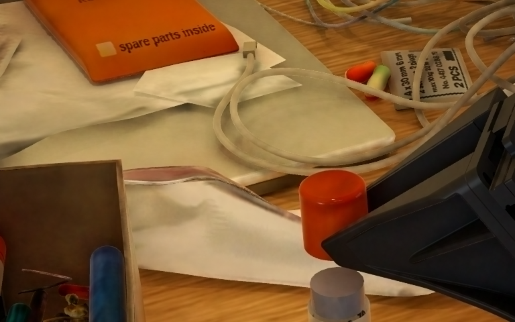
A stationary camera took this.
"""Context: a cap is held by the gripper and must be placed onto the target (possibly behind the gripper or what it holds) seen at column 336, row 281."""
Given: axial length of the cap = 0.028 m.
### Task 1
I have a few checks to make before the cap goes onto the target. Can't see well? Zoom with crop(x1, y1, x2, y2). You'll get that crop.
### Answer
crop(280, 162, 440, 322)
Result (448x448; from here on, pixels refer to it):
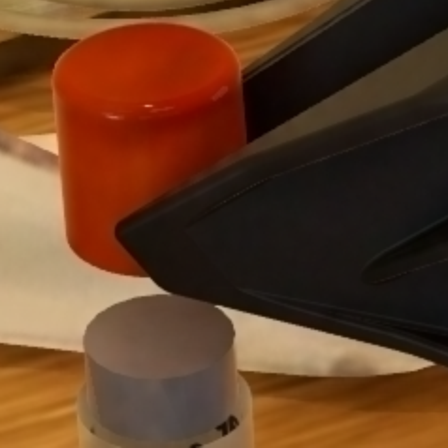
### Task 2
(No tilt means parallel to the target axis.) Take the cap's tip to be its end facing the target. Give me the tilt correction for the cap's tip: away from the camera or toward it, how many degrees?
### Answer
Away from the camera, 2°
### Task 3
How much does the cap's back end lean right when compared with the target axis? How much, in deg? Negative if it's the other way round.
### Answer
-1
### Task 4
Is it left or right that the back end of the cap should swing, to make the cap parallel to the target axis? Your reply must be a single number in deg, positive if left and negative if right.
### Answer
-1
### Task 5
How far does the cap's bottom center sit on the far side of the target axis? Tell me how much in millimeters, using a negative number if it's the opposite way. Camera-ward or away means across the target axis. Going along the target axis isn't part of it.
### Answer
3.5
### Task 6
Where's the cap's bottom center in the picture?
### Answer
(159, 229)
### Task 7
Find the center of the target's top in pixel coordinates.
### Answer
(158, 335)
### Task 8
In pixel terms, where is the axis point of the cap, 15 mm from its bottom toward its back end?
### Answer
(152, 138)
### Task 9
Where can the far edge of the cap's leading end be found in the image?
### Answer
(157, 181)
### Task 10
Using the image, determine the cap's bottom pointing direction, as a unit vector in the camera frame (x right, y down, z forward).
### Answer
[0.09, 0.88, 0.47]
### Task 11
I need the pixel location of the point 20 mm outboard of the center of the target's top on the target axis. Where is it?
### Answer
(152, 218)
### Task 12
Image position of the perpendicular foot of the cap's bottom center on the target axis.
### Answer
(153, 242)
